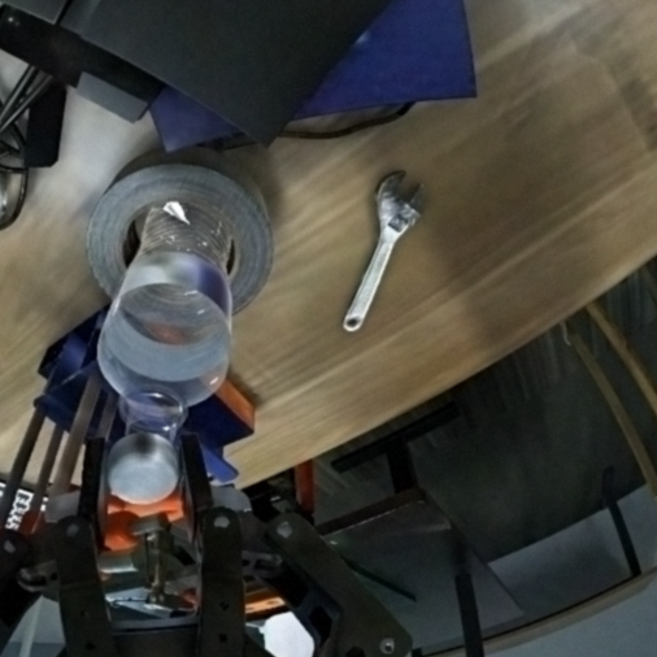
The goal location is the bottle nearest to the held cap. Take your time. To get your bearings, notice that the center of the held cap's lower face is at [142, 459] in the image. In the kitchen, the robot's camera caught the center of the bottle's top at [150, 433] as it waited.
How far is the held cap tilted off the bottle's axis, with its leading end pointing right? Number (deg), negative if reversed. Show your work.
Leading end at [142, 459]
10 mm back along its center line: [143, 477]
If it were straight, that would be at [138, 482]
The difference has a component of 3.8 px right
At about 2.72 px/mm, that's 3.8 / 2.72 = 1.4 mm
Its tail end leans asin(1.4 / 10) = 8° that way, so its leading end points left
Final answer: -8
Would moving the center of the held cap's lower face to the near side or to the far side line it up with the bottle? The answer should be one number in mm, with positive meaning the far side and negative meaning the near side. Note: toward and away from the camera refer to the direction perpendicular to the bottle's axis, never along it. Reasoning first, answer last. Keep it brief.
Leading end at [142, 459], bottle at [150, 433]
Gap along the axis ≈ 15.5 mm
Pushed straight on, it lands at [148, 428]
Its miss has a component of 4.8 px to the near side
Scale that way ≈ 1.48 px/mm
Offset = 4.8 / 1.48 = 3.2 mm
Final answer: 3.2
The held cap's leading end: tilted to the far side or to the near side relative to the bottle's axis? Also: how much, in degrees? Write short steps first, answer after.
If it were straight, the held cap would be seen about 57° from end-on
It's seen about 41° from end-on
Its tail end leans 57 - 41 = 16° to the near side, so its leading end points to the far side
Final answer: Far side, 16 degrees
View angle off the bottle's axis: 53 degrees
